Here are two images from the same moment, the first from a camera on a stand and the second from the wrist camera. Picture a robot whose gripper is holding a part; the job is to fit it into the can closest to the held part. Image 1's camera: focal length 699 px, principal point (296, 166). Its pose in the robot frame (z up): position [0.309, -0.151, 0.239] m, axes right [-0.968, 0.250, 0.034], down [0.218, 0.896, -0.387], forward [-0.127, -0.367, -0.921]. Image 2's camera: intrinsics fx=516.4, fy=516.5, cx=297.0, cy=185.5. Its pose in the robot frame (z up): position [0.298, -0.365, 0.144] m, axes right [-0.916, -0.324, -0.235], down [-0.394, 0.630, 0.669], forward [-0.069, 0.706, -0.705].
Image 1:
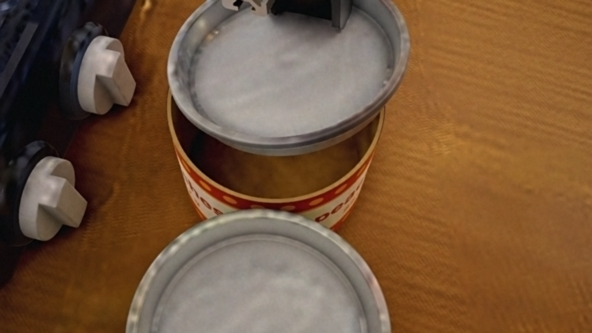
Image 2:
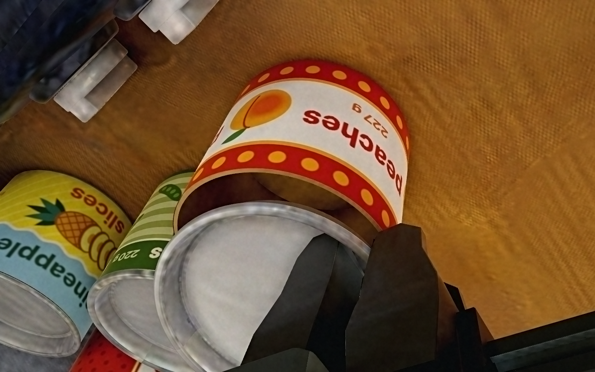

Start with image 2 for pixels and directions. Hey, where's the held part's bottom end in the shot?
(283, 298)
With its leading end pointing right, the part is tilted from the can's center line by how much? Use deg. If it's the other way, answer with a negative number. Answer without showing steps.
4
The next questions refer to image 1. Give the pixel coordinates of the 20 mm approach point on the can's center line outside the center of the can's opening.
(276, 67)
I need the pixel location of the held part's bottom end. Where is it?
(290, 71)
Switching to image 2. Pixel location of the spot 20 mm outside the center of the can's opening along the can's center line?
(261, 313)
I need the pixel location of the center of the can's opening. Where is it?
(280, 254)
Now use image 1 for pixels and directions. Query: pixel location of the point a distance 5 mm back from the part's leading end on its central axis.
(288, 58)
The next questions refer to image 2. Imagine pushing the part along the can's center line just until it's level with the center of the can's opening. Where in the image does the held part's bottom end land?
(296, 258)
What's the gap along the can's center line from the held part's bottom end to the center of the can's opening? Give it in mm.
14 mm
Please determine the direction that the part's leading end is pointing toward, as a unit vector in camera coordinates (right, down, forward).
[0.23, -0.44, 0.87]
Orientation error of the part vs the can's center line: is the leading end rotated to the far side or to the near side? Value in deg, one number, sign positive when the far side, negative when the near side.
16
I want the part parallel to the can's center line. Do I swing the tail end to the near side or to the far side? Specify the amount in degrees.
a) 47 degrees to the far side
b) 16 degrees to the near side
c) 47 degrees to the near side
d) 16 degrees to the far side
d
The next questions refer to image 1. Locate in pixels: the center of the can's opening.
(276, 101)
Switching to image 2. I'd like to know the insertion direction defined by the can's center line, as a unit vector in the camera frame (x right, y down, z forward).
[0.24, -0.67, 0.70]
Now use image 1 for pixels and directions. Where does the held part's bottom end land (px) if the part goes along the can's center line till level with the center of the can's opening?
(289, 95)
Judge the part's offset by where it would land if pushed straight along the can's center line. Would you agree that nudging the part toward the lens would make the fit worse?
No
